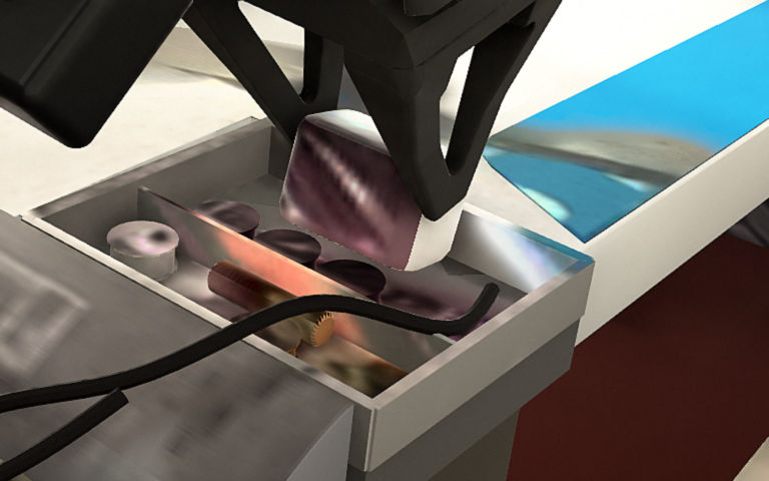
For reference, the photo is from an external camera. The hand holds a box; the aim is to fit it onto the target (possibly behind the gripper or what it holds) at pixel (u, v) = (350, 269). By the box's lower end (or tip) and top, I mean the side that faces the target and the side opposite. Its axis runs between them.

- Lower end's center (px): (361, 238)
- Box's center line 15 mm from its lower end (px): (374, 191)
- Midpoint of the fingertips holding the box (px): (378, 174)
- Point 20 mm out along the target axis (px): (356, 210)
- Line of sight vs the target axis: 60°
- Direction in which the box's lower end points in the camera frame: [-0.26, 0.91, 0.32]
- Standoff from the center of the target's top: 14.9 mm
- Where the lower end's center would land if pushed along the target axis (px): (356, 282)

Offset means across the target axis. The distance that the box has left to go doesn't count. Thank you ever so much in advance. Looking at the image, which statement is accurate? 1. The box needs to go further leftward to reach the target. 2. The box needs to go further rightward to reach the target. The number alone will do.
1

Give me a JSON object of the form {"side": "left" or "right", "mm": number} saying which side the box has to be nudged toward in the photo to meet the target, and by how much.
{"side": "left", "mm": 2.2}

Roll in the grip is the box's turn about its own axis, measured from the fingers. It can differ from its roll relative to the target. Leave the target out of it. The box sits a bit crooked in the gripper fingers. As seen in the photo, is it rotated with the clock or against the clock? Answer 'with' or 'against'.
against

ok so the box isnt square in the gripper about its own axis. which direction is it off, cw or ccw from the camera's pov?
ccw

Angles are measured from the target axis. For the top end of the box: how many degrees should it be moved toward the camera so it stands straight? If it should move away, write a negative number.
+10°

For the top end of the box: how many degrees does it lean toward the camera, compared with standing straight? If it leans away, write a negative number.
-10°

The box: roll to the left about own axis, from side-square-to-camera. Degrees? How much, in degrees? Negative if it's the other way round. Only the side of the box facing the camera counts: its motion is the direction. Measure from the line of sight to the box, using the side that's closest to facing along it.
25

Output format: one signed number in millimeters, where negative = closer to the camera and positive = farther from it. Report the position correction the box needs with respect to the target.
7.4

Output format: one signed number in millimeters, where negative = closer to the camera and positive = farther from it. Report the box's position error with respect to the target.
-7.4

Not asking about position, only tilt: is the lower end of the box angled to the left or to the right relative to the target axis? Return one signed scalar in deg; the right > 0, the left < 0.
-8

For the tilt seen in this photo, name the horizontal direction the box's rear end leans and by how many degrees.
Right, 8°

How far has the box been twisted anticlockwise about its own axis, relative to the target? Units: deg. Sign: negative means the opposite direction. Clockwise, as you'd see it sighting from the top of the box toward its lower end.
7
